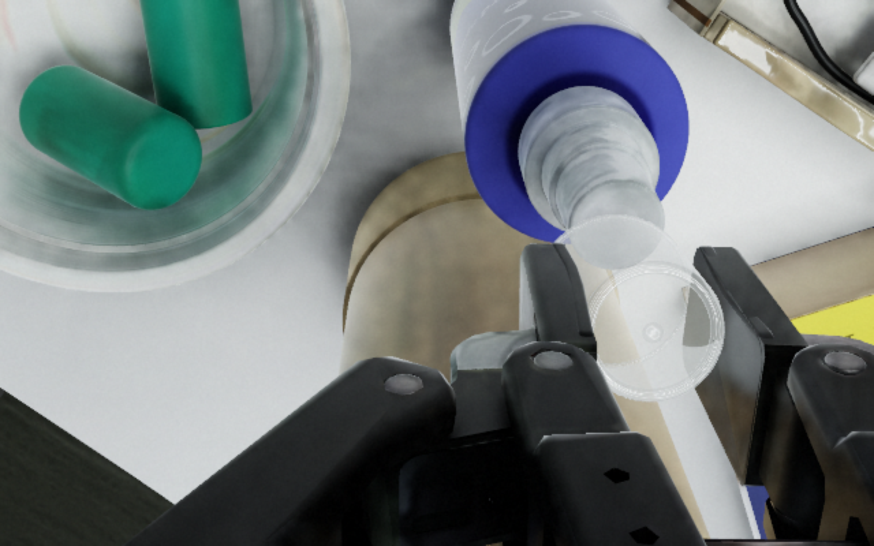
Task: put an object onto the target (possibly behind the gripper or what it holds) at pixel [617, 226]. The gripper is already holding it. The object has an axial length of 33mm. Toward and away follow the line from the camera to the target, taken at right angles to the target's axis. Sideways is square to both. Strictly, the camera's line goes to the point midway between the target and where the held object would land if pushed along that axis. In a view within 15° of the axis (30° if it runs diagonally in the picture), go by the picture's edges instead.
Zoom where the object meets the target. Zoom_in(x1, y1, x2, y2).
zoom_in(444, 70, 874, 500)
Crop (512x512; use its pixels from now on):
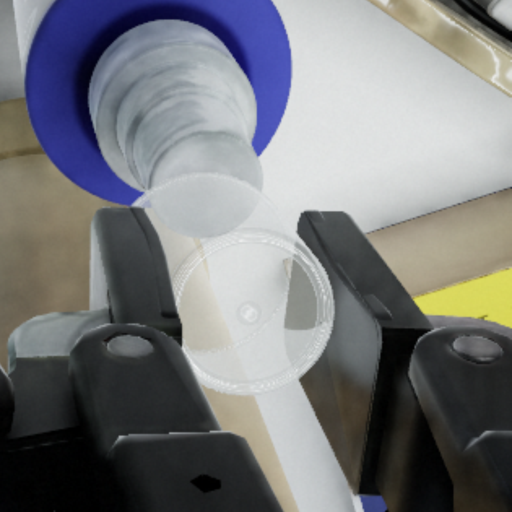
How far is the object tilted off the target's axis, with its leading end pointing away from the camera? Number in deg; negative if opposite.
14
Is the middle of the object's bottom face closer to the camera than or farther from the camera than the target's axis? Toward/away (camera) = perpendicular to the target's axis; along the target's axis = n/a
Farther
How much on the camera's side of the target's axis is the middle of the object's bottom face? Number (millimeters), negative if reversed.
-8
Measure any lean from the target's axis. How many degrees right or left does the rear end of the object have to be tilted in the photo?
6° left.
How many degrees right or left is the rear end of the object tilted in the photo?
6° right.
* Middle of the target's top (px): (206, 186)
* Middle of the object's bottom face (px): (201, 264)
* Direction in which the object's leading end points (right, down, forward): [-0.01, -0.16, 0.99]
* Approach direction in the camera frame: [-0.01, -0.41, 0.91]
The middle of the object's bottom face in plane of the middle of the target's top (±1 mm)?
No
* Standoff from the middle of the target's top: 8 mm
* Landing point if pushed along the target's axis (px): (192, 242)
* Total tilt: 15°
